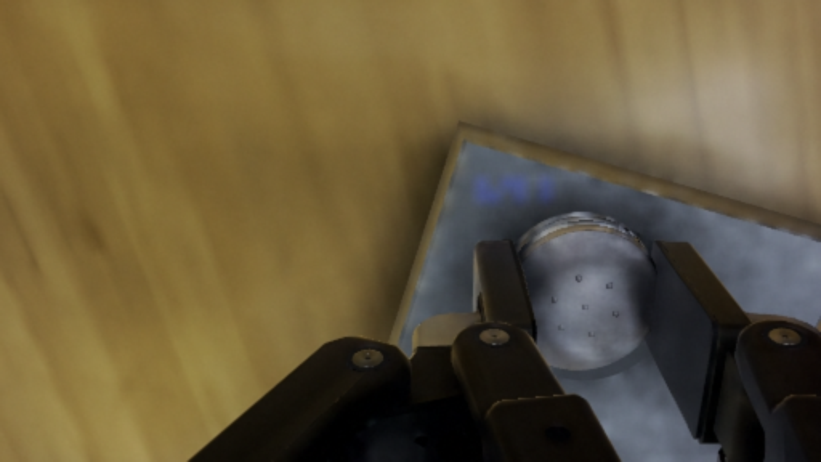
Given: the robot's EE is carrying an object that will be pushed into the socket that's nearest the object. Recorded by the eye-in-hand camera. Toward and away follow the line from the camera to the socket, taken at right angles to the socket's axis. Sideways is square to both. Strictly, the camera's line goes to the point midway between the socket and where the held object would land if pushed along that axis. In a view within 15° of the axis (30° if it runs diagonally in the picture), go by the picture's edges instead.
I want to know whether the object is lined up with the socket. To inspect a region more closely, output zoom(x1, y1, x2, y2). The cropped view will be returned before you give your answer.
zoom(360, 90, 730, 460)
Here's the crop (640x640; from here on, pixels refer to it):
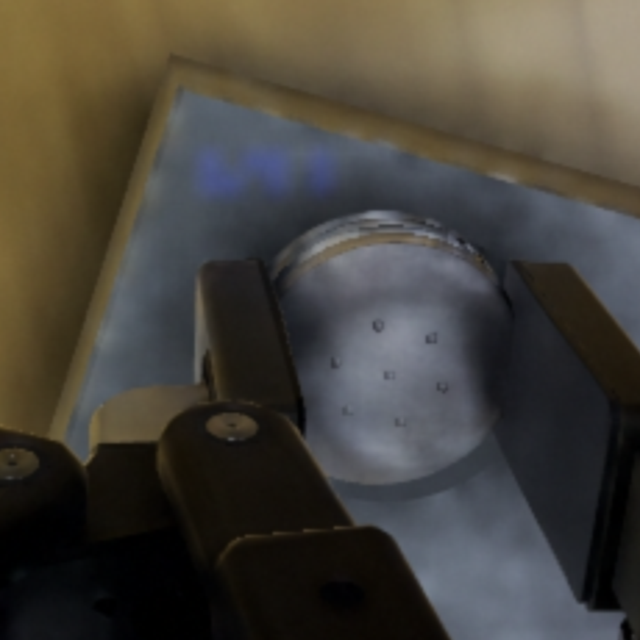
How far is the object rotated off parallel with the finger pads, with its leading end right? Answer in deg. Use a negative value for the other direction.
-0.5
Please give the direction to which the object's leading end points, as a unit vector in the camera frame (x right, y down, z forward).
[0.00, -0.36, 0.93]
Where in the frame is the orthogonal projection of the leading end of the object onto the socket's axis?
(404, 384)
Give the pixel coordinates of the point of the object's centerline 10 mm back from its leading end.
(389, 372)
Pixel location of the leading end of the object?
(372, 334)
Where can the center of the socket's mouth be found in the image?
(397, 370)
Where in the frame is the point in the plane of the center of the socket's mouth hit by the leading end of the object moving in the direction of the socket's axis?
(366, 320)
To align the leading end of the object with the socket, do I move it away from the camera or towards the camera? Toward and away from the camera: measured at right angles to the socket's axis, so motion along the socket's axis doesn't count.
away
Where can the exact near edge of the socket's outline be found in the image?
(337, 244)
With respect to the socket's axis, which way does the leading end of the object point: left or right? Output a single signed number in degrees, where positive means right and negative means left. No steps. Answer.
0.8
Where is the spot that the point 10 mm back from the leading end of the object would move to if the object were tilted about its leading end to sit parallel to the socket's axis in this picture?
(390, 371)
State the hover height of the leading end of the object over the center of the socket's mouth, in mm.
4.0
